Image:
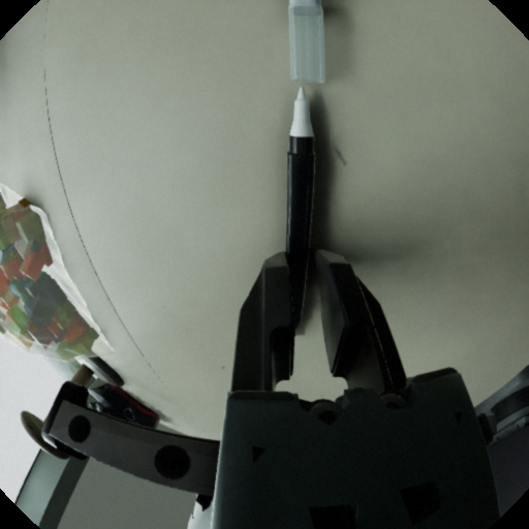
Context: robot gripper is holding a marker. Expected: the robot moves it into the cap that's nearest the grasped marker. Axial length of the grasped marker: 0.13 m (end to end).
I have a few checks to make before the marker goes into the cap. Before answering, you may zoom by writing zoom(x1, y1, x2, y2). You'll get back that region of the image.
zoom(240, 60, 350, 170)
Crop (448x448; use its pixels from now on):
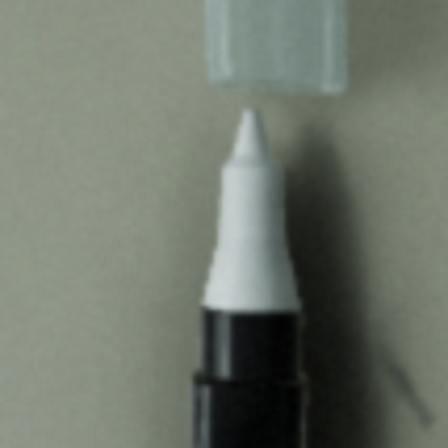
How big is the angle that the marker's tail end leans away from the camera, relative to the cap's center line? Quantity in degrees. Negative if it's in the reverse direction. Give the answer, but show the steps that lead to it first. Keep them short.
If it were straight, the marker would be seen about 85° from end-on
It's seen about 85° from end-on
Its tail end leans 85 - 85 = 0°
Answer: 0
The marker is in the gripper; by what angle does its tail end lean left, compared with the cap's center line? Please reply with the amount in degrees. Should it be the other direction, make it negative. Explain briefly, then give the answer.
Leading end at [252, 107]
20 mm back along its center line: [251, 336]
If it were straight, that would be at [252, 336]
The difference has a component of 1.1 px left
At about 11.89 px/mm, that's 1.1 / 11.89 = 0.1 mm
Its tail end leans asin(0.1 / 20) = 0° that way
Answer: 0
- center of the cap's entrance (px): [278, 86]
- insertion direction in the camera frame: [-0.04, -0.79, -0.61]
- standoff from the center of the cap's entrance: 1.7 mm
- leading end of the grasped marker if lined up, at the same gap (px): [279, 106]
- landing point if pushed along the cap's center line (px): [251, 87]
